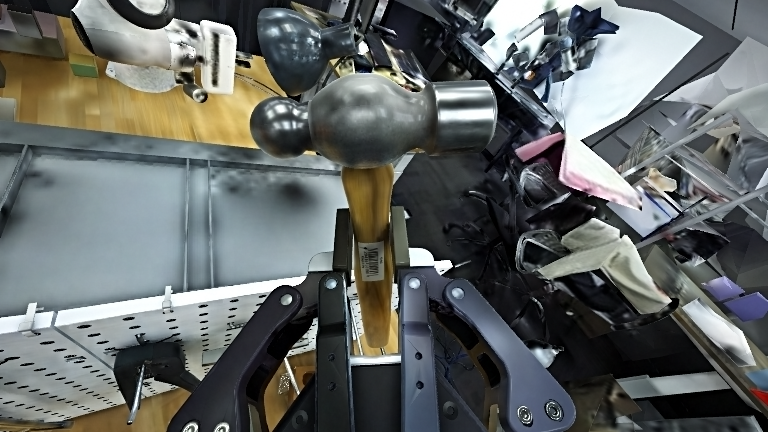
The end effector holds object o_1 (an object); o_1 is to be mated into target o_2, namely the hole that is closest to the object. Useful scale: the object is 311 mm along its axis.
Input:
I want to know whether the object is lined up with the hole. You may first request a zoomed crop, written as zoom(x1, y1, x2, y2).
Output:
zoom(240, 222, 450, 432)
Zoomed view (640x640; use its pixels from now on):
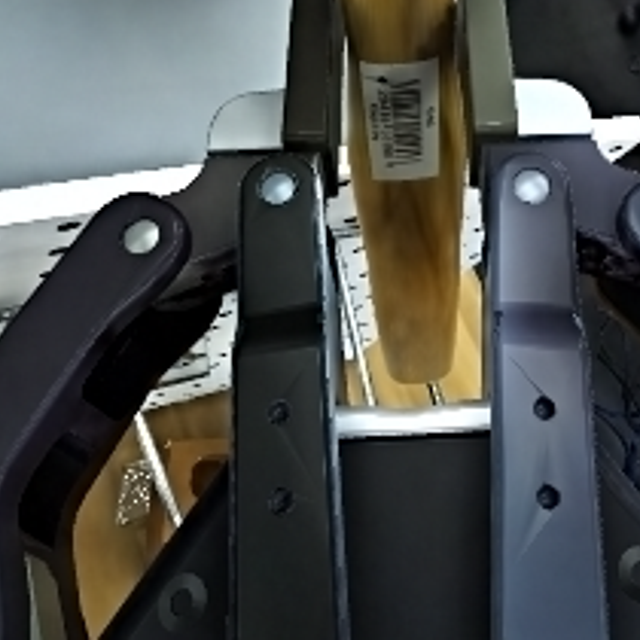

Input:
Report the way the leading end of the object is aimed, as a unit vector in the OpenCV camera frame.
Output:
[0.00, 0.63, 0.78]

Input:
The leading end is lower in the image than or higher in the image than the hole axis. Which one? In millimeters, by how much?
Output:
Lower, 0.2 mm

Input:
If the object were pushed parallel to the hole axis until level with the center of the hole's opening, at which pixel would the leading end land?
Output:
x=217, y=477

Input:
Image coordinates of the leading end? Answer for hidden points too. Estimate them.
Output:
x=419, y=355

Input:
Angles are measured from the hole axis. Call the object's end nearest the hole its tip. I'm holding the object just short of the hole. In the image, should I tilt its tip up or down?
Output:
Up

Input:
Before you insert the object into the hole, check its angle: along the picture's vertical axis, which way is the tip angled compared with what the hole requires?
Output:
Down

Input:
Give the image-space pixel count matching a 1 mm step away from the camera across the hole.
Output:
1.6

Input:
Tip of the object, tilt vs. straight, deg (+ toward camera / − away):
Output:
-23°

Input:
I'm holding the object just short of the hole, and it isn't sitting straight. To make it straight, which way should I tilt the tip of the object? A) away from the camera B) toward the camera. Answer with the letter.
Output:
B

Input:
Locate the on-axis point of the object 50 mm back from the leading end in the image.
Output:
x=416, y=317
